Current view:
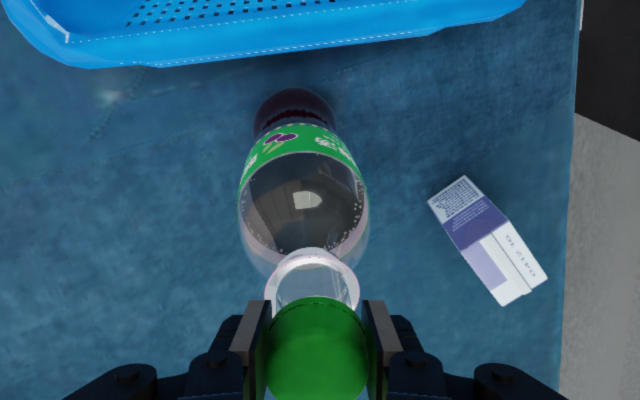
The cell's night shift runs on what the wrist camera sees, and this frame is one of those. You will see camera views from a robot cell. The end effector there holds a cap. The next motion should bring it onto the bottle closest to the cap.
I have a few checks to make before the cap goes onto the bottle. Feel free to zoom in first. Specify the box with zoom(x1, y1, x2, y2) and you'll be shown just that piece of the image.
zoom(260, 260, 400, 400)
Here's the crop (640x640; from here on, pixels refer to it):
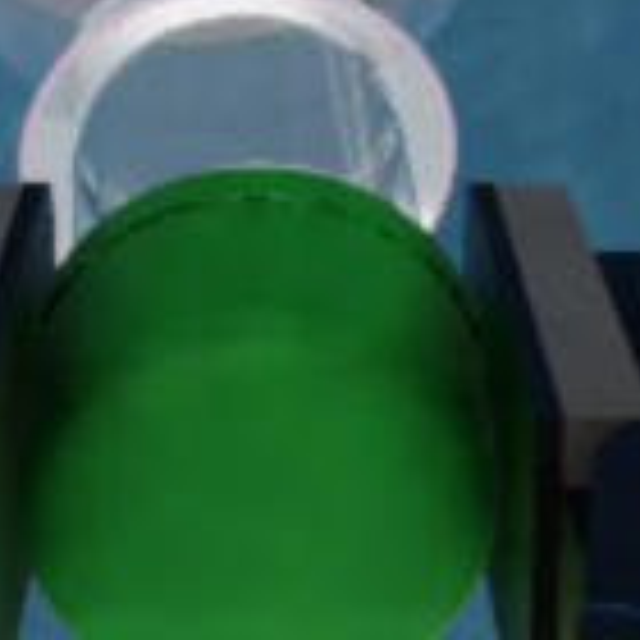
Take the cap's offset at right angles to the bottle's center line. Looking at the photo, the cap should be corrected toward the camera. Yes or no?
Yes
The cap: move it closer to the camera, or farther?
Closer
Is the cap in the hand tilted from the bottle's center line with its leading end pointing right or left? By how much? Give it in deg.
3 deg right
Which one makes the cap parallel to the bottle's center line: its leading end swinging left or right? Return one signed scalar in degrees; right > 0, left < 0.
-3
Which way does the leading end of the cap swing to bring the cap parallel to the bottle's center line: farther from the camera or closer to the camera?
closer
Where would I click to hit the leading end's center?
(257, 359)
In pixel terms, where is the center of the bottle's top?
(254, 311)
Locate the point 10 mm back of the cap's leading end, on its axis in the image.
(257, 455)
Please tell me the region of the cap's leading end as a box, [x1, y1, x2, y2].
[34, 165, 480, 540]
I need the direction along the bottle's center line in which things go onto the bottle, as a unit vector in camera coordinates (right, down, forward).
[-0.08, -0.42, 0.90]
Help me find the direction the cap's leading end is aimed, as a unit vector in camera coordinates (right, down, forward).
[-0.01, -0.34, 0.94]
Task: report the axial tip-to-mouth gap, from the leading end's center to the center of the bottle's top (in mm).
2.0
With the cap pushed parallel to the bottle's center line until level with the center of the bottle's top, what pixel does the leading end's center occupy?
(255, 339)
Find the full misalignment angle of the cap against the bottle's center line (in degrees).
6
